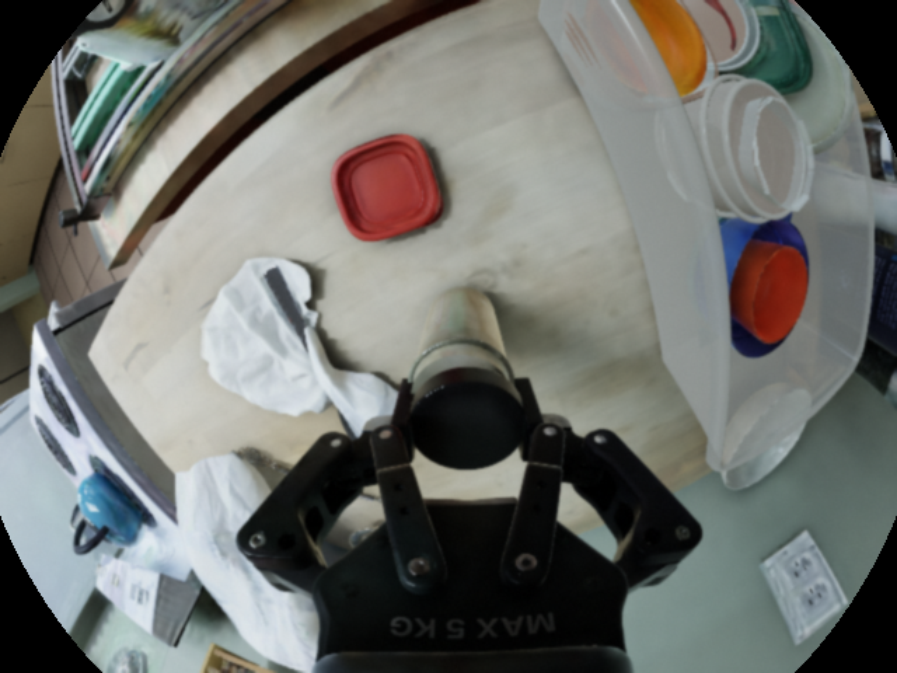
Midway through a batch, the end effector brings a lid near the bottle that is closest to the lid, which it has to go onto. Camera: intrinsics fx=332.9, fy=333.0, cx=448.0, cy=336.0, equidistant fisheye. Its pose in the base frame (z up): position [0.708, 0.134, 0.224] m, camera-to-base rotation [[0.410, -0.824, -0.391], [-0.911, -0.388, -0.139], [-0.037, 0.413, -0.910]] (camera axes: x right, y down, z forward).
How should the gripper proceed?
Shift the lid 3 mm left and 6 mm to the near side. Then slide it straight on.
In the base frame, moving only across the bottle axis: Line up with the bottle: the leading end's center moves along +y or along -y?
+y
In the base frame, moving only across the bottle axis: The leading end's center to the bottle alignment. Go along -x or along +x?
+x
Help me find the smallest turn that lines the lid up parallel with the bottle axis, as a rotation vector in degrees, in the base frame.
[-1, 0, 0]
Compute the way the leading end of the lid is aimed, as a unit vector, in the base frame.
[0.00, 0.01, -1.00]
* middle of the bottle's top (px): (461, 399)
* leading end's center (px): (467, 414)
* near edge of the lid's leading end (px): (467, 366)
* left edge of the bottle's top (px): (410, 399)
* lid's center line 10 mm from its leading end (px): (467, 429)
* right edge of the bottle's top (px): (511, 398)
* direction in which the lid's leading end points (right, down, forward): [0.03, -0.42, 0.91]
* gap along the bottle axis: 4 mm
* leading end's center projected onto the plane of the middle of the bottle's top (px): (467, 409)
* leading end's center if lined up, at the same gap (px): (461, 404)
